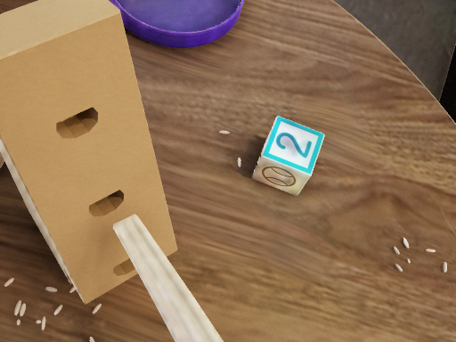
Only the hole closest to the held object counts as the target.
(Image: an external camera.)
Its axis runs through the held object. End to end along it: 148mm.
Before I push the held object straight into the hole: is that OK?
No. Swing the held object's tail end 3° to the right, pivoting on its leading end. Shift the held object 1.7 mm to the left. Then guide it straight in.
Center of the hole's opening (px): (107, 205)
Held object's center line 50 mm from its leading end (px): (188, 323)
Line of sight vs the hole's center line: 47°
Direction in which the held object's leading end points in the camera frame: [-0.52, -0.60, 0.61]
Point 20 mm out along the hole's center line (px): (130, 237)
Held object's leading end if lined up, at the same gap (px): (121, 224)
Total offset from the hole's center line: 1.7 mm
